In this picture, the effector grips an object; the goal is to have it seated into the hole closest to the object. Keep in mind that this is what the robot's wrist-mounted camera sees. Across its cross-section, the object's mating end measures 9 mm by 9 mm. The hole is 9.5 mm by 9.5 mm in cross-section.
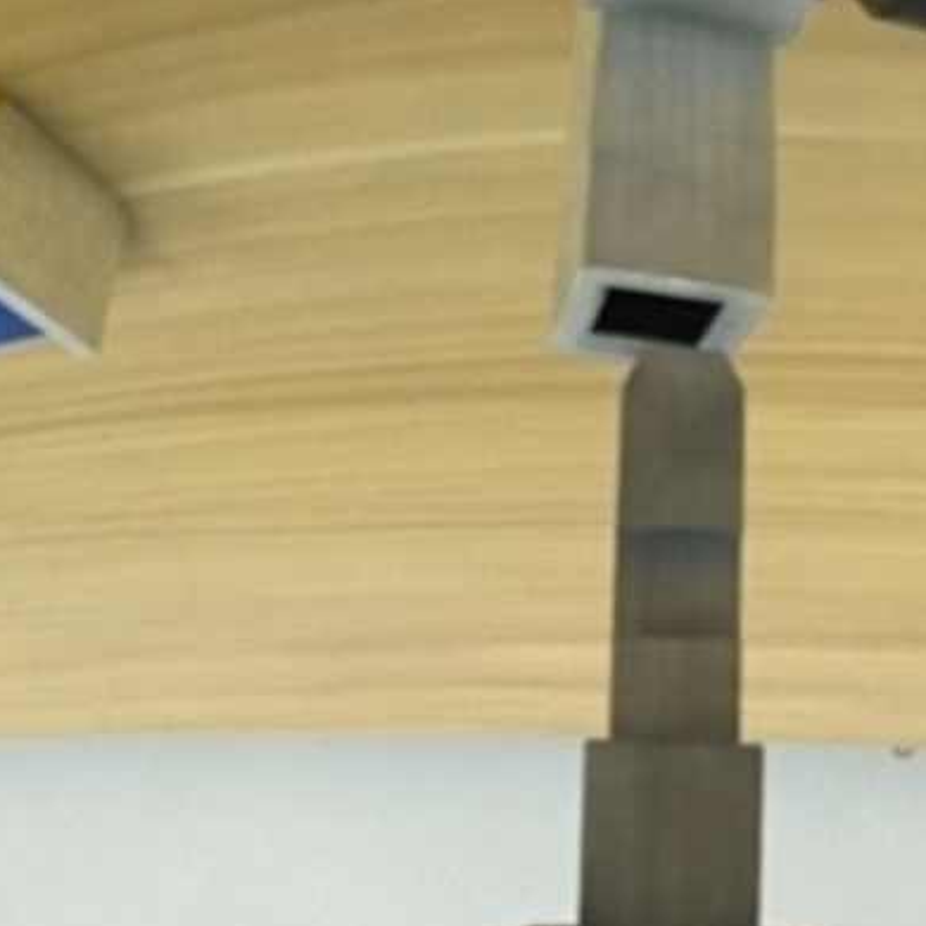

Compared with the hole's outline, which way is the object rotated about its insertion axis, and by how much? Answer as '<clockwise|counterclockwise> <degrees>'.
counterclockwise 13

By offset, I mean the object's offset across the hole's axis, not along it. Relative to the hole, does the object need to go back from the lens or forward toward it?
Back from the lens, 3.2 mm.

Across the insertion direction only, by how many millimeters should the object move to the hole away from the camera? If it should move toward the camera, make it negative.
+3.2 mm

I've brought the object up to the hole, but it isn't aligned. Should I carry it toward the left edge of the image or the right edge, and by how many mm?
The left edge, 2.1 mm
